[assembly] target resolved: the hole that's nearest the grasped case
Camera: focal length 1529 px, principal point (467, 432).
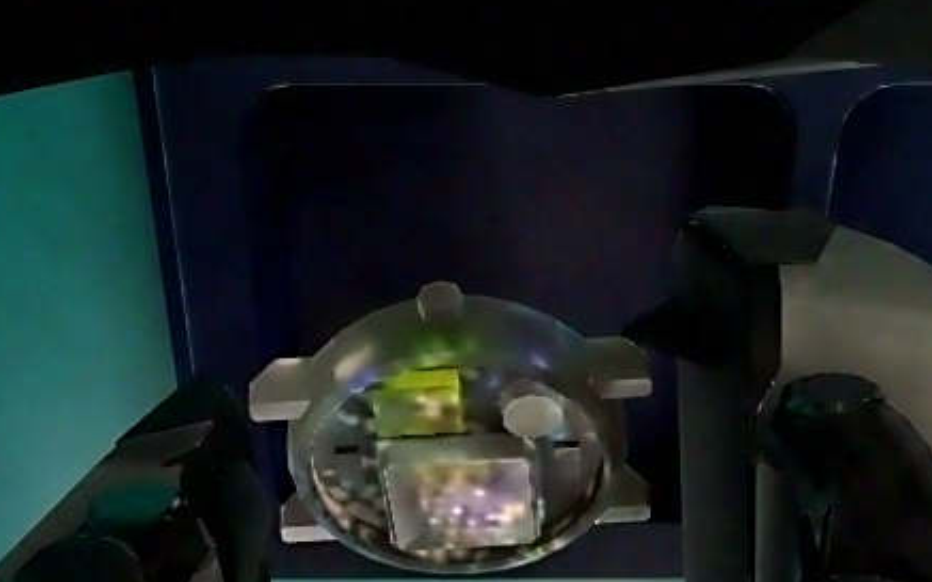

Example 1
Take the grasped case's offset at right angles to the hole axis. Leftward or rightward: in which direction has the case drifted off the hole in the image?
Leftward
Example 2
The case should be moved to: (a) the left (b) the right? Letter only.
b
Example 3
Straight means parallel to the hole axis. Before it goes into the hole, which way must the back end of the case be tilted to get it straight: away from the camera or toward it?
The back end must be tilted 8° toward the camera.
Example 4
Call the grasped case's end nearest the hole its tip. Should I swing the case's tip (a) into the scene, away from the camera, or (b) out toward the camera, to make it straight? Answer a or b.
a
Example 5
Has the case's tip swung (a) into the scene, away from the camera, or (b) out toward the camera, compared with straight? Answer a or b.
b
